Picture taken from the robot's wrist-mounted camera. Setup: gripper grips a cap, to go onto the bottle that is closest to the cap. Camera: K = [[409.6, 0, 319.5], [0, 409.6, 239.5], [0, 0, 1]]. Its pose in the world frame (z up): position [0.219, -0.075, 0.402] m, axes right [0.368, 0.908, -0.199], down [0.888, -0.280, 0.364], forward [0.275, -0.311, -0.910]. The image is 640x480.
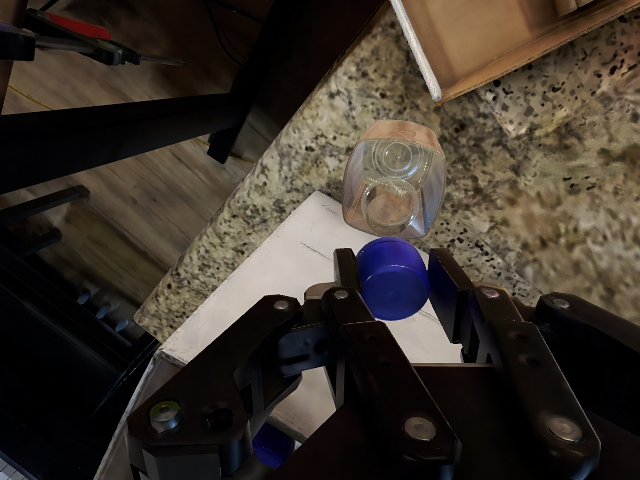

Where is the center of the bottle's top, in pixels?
[388, 215]
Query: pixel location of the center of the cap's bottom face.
[386, 264]
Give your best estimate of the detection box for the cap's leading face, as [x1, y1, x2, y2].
[352, 235, 420, 291]
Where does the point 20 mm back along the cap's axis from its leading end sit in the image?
[393, 293]
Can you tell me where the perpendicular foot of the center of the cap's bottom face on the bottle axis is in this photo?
[383, 241]
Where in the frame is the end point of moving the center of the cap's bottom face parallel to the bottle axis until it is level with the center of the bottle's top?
[390, 235]
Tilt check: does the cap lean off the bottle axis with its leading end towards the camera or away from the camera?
Towards
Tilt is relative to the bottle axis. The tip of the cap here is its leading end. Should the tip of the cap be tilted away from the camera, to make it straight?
Yes
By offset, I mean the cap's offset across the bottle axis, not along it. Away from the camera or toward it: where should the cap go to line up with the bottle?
Toward it
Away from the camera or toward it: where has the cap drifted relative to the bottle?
Away from it
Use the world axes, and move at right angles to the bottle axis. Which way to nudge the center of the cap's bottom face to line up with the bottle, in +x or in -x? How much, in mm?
-x, 10.6 mm
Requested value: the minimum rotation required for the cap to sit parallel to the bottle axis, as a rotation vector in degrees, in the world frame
[7, -13, 0]
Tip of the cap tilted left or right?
Left
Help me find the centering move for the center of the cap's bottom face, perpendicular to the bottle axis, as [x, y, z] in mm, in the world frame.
[-10.6, 2.4, 0.0]
